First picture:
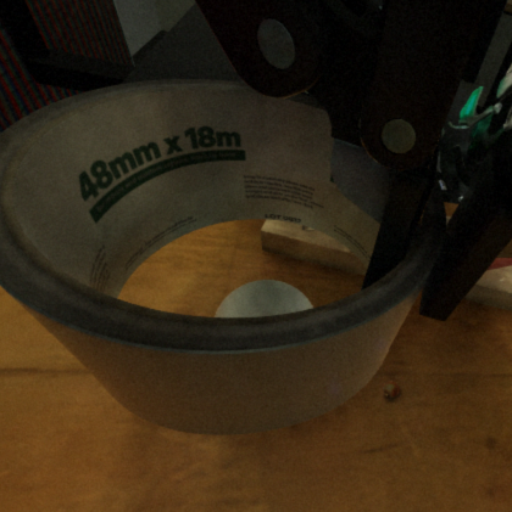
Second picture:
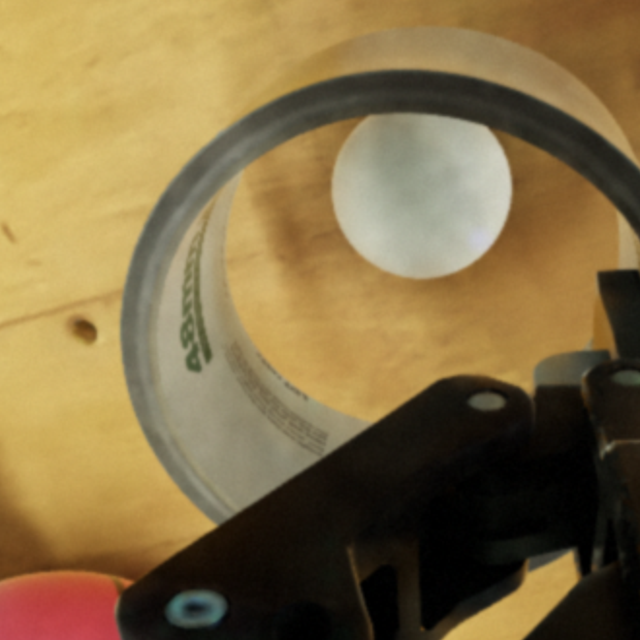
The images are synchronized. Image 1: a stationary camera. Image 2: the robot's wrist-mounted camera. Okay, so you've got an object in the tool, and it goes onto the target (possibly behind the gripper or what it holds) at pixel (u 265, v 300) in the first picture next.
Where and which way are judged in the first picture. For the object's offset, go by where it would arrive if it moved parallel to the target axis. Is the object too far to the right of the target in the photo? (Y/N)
N

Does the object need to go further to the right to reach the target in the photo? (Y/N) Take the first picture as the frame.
Y

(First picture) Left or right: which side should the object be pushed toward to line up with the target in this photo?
right

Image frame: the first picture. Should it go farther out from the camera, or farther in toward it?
Farther out from the camera, 4 mm.

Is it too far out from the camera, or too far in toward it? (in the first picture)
Too far in toward the camera, 4 mm.

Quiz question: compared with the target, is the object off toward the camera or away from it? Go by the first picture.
Toward it
